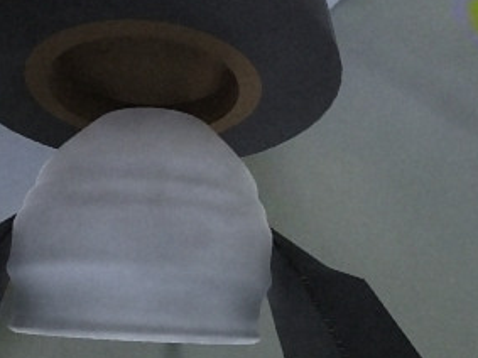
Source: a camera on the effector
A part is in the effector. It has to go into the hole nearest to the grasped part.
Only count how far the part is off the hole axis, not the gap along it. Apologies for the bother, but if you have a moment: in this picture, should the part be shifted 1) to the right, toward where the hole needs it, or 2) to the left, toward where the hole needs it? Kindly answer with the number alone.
2
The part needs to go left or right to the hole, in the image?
Left
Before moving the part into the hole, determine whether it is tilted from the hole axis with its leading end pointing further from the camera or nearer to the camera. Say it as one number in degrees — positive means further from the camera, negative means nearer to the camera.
-6.4
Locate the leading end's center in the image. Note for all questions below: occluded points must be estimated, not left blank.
(153, 126)
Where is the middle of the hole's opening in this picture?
(143, 92)
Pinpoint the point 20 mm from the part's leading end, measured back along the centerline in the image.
(146, 207)
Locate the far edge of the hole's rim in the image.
(140, 133)
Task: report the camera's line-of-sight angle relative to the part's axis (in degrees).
71.5°
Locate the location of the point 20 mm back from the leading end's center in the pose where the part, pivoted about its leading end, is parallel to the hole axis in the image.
(146, 204)
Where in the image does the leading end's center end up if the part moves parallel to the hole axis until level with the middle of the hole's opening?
(156, 94)
